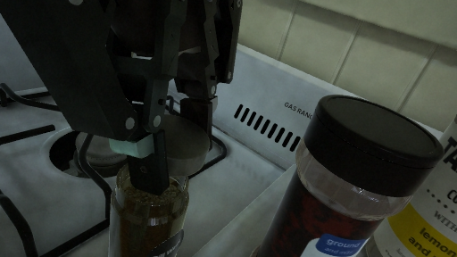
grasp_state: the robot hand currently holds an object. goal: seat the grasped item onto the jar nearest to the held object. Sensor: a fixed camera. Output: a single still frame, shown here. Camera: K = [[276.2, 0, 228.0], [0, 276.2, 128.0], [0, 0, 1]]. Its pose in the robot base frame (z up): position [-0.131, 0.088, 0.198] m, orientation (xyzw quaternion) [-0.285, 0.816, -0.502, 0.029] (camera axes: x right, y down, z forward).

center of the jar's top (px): [154, 178]
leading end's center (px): [169, 151]
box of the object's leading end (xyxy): [131, 130, 205, 177]
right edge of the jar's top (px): [189, 182]
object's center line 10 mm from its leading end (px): [173, 139]
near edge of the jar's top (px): [149, 205]
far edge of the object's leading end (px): [172, 131]
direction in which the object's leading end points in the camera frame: [-0.31, 0.80, 0.51]
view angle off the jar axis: 48 degrees
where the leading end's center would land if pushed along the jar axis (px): [169, 155]
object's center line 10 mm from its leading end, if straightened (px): [172, 138]

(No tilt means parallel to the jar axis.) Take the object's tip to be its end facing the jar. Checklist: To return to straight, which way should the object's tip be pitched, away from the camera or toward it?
The tip should be pitched 2° toward the camera.

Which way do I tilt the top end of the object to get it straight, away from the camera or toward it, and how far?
Away from the camera, 2 degrees

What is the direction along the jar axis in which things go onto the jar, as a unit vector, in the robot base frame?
[0.00, 0.00, -1.00]

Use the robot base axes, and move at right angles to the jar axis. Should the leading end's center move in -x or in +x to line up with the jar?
-x

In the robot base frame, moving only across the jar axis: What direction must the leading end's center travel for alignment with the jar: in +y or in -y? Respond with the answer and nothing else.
+y

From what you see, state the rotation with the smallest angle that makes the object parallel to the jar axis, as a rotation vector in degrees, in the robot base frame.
[-1, 4, 0]

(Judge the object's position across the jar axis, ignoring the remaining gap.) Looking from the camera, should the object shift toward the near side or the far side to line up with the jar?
Near side

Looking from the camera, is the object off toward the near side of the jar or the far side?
Far side

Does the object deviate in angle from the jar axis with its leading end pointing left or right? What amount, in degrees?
left, 4 degrees

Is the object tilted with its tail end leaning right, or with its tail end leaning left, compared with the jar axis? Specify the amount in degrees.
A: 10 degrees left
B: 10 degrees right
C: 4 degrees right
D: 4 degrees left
C

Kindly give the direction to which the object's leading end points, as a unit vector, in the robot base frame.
[0.08, 0.01, -1.00]
